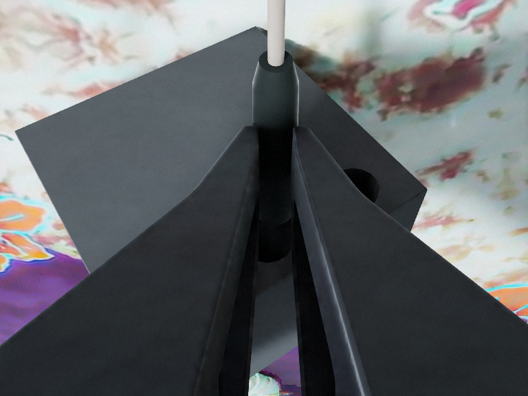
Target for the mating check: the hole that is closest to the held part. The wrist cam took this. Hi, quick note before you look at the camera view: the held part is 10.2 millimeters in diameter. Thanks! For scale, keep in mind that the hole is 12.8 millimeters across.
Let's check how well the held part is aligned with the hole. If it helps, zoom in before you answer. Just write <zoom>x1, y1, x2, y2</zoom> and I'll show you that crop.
<zoom>200, 70, 410, 280</zoom>
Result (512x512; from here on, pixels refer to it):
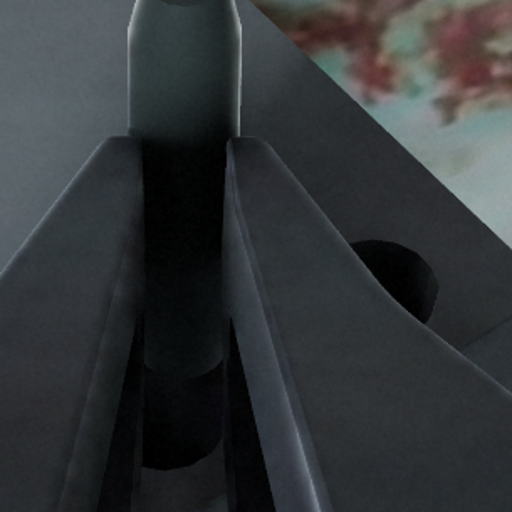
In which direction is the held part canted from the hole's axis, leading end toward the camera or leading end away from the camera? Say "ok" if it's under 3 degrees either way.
ok
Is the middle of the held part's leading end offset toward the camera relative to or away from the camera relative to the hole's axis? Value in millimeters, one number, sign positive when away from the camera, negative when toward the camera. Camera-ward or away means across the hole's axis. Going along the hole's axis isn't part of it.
6.2
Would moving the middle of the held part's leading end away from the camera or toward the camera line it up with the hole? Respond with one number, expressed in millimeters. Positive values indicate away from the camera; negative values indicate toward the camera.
-6.2
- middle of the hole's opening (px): (164, 412)
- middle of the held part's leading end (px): (181, 349)
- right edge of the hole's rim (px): (229, 412)
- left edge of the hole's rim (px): (99, 413)
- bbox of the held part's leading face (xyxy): [138, 313, 224, 385]
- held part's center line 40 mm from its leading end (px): (184, 68)
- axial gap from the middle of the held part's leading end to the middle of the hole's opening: 2.2 mm
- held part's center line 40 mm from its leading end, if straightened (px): (180, 61)
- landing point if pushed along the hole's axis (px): (181, 360)
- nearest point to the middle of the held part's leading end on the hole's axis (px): (164, 401)
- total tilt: 1.1 degrees
